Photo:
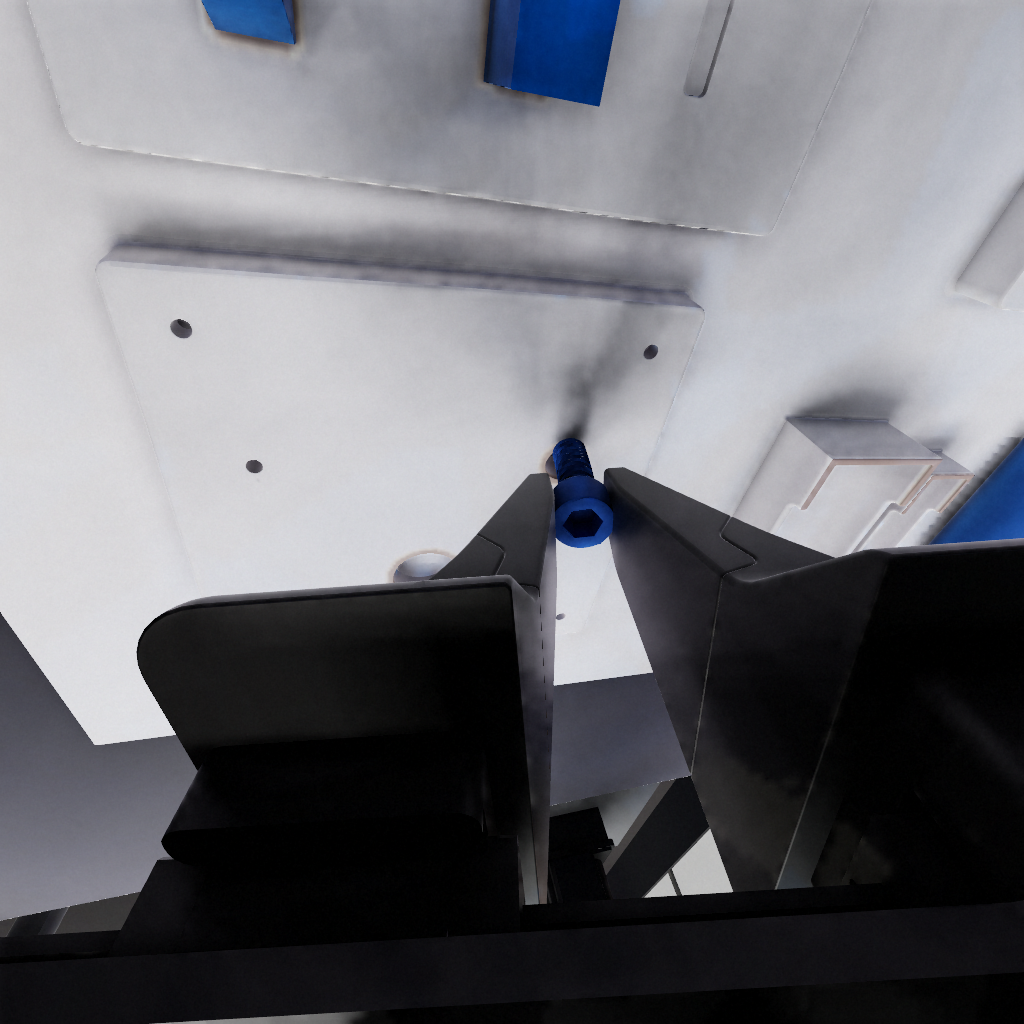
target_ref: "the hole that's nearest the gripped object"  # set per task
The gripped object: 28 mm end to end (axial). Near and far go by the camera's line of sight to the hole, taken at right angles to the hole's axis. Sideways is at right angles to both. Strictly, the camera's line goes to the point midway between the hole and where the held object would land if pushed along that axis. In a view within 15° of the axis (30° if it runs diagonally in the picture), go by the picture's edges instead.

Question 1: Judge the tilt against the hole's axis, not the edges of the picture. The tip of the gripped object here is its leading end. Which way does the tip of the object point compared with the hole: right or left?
Right
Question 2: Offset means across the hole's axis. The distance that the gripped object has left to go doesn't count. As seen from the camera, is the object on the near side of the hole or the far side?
near
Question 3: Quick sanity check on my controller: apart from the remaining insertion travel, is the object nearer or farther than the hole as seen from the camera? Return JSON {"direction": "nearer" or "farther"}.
{"direction": "nearer"}
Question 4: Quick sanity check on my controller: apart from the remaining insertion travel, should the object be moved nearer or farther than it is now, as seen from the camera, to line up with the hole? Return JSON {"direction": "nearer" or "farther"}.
{"direction": "farther"}
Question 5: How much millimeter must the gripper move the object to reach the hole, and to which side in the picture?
2.7 mm to the left
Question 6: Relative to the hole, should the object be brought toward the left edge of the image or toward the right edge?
It should be brought toward the left edge.
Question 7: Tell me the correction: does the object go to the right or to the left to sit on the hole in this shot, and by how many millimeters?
To the left, 2.7 millimeters
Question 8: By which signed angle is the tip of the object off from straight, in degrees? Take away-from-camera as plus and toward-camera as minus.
+11.1°
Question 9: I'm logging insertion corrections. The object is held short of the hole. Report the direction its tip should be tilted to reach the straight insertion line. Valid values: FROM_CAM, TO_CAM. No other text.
TO_CAM
